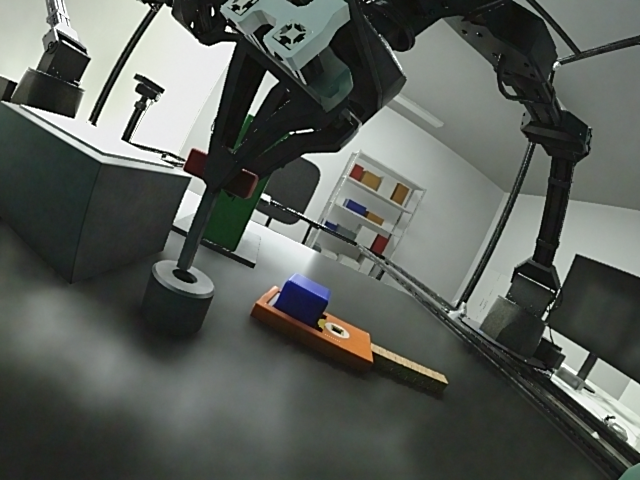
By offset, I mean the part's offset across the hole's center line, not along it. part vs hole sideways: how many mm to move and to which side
3.1 mm, right
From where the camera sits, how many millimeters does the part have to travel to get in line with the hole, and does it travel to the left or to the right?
3.1 mm, to the right
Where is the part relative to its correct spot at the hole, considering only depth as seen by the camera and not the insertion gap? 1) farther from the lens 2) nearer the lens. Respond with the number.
1
